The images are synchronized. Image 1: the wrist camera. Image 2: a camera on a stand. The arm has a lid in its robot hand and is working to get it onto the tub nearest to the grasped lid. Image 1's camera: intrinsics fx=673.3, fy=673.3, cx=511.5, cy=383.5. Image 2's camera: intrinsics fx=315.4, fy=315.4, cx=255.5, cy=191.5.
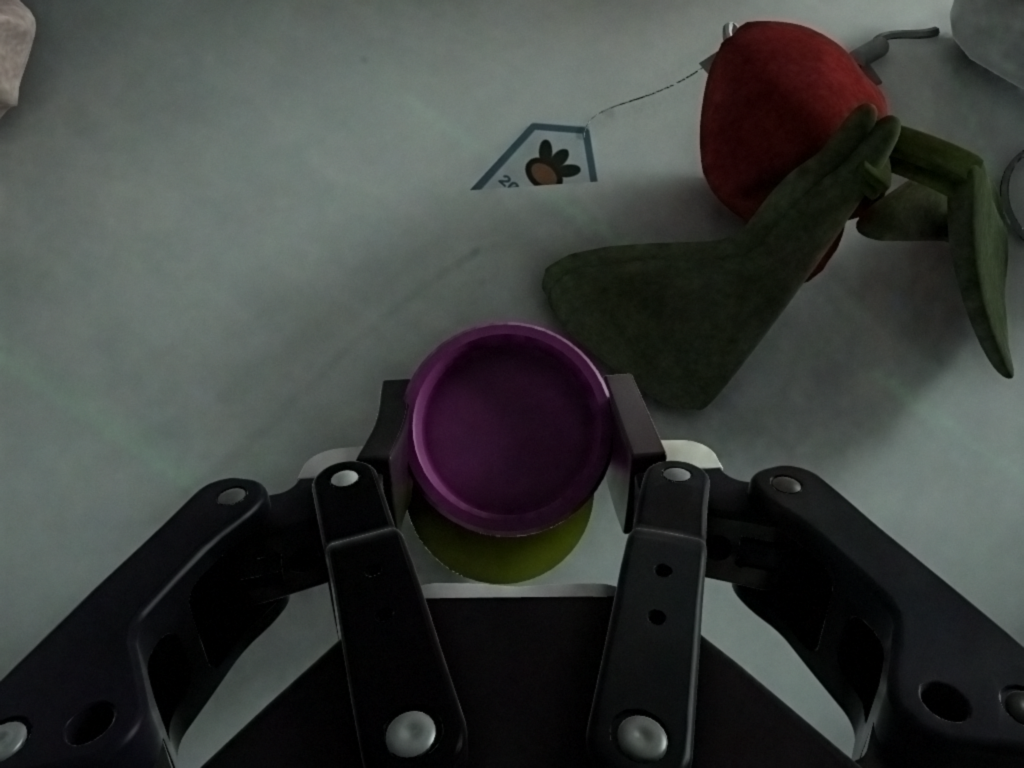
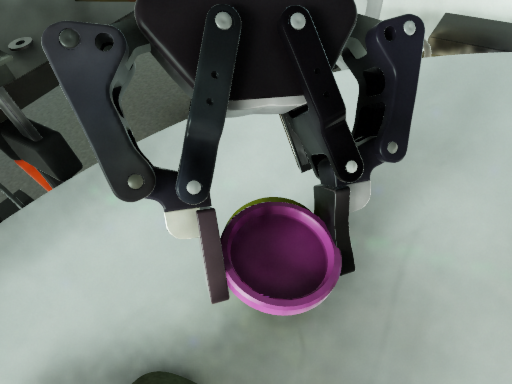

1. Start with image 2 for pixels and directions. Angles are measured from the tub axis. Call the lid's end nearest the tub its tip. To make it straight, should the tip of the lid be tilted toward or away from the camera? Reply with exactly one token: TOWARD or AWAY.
AWAY
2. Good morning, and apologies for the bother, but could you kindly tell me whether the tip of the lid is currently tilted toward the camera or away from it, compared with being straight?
Toward
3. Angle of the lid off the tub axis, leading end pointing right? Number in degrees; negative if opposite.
-9.3
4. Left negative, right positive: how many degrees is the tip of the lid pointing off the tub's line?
-9.3°
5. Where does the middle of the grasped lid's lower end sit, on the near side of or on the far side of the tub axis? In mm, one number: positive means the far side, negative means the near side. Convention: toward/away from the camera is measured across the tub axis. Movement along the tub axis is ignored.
-12.1
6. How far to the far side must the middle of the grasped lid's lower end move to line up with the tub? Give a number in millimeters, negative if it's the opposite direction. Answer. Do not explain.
12.1
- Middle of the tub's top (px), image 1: [501, 483]
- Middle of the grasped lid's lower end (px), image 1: [507, 429]
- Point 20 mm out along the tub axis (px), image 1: [517, 472]
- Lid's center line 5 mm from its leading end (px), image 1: [508, 424]
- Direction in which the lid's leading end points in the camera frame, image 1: [-0.02, 0.25, 0.97]
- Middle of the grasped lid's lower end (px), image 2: [278, 255]
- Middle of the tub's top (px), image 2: [272, 237]
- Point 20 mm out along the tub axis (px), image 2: [270, 212]
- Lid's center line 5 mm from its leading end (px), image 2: [280, 249]
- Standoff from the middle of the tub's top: 5.2 mm
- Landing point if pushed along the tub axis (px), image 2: [278, 261]
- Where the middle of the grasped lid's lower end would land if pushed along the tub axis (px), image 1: [504, 433]
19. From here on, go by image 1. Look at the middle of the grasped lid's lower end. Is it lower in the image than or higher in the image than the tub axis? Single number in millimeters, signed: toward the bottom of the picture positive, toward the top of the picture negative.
-12.3
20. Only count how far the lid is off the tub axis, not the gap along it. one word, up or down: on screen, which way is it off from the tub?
up
